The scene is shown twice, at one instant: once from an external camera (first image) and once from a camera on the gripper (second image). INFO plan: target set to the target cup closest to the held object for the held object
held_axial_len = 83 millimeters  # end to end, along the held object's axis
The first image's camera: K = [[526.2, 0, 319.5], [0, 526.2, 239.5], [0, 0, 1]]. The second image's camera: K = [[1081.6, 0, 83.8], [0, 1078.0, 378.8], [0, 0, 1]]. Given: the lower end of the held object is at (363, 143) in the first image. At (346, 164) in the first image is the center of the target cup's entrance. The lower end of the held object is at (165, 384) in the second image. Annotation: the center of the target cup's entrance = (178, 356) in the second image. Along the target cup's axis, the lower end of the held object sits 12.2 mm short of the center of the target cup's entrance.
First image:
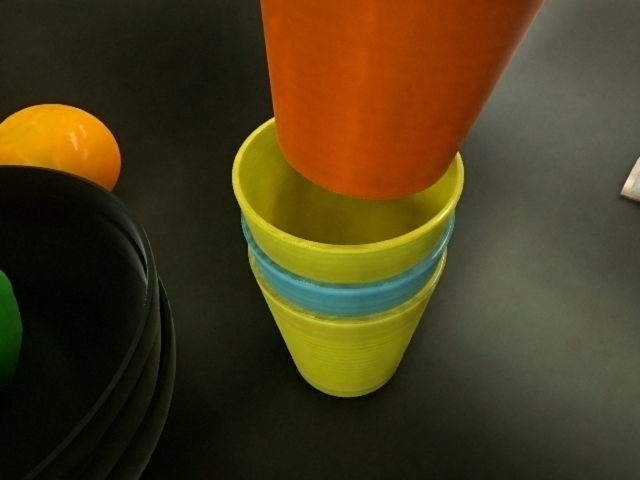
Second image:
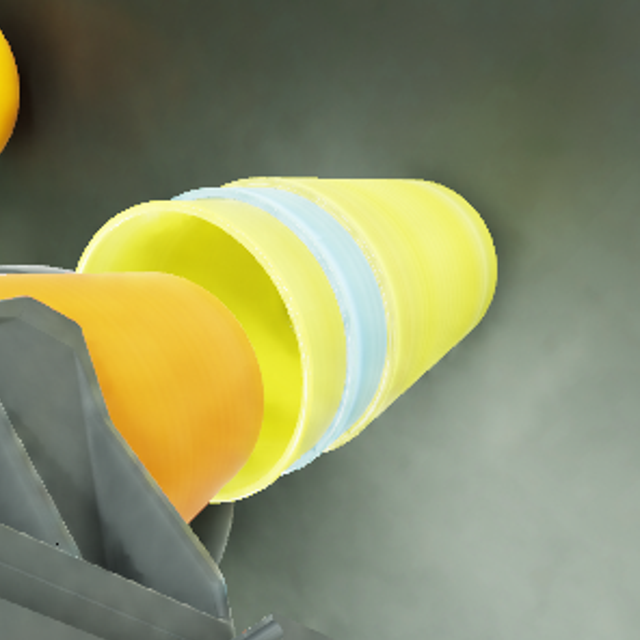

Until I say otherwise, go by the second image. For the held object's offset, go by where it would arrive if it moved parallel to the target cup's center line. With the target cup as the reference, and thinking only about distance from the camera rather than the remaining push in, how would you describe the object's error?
Closer to the camera than the target
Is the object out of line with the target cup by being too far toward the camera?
Yes
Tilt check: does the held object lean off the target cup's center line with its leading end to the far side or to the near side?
far side
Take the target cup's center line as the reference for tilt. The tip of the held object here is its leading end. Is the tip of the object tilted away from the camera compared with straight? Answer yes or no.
yes
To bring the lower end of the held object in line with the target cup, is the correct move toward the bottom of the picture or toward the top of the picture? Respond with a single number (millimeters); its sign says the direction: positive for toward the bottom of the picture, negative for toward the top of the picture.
-5
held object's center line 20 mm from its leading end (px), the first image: (374, 87)
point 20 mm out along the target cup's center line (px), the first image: (347, 114)
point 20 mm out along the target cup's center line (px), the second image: (124, 377)
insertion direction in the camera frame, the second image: [0.70, -0.26, 0.66]
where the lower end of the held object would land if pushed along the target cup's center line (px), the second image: (197, 371)
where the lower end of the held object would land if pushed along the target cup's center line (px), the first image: (362, 172)
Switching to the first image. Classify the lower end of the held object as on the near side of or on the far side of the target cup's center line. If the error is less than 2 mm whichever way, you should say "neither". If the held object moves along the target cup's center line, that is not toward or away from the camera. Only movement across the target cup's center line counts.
near side
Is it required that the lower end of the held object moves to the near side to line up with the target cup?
no
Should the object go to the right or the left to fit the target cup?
It should go to the left.
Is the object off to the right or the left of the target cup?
It's off to the right.
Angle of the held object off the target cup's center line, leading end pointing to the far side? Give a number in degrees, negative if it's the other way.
-1
